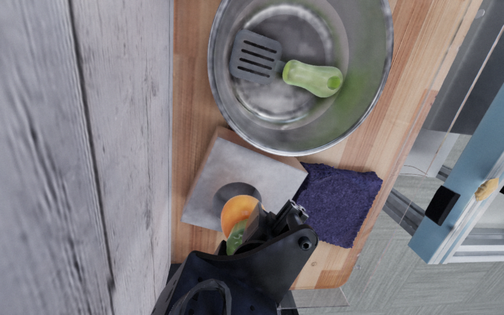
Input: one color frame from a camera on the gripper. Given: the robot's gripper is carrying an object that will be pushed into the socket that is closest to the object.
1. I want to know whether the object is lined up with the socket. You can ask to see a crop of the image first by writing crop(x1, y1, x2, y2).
crop(190, 130, 310, 250)
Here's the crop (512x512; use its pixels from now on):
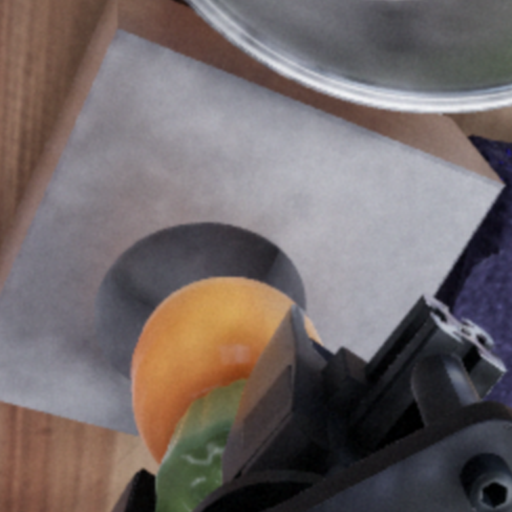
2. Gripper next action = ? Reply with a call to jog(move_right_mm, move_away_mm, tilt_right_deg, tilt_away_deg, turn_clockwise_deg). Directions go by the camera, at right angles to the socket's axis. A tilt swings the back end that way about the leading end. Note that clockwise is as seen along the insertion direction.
jog(-3.5, -9.3, -1, 8, 0)
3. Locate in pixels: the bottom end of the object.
[225, 352]
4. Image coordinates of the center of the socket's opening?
[202, 314]
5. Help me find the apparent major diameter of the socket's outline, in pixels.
213 px
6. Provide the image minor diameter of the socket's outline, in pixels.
174 px
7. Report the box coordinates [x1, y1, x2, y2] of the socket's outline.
[93, 222, 305, 398]
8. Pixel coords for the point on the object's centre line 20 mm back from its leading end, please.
[236, 410]
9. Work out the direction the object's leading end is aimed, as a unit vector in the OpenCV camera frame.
[-0.14, -0.29, 0.95]
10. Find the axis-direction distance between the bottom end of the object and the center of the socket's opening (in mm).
1.9 mm
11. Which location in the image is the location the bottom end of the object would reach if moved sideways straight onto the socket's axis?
[202, 320]
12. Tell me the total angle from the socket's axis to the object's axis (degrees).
8 degrees
